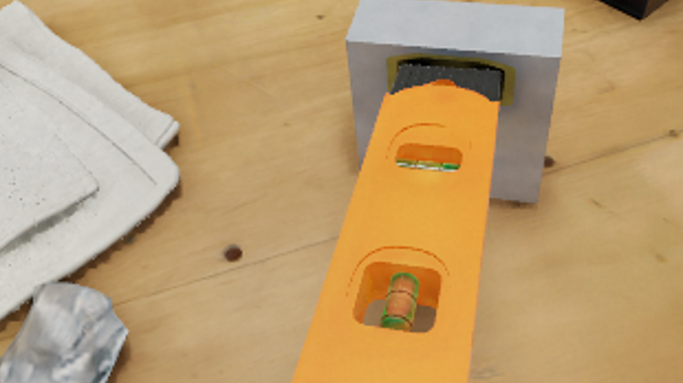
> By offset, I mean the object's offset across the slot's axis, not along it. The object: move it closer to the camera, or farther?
Farther

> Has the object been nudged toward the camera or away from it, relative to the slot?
Toward it

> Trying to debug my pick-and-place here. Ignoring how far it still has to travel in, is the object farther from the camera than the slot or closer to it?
Closer

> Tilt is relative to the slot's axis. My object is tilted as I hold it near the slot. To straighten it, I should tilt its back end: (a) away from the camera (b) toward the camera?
a

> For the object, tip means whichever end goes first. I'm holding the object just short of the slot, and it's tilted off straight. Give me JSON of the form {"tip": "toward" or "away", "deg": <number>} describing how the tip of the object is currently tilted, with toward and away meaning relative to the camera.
{"tip": "away", "deg": 7.7}

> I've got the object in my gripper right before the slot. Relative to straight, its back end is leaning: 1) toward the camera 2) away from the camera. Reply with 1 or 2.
1
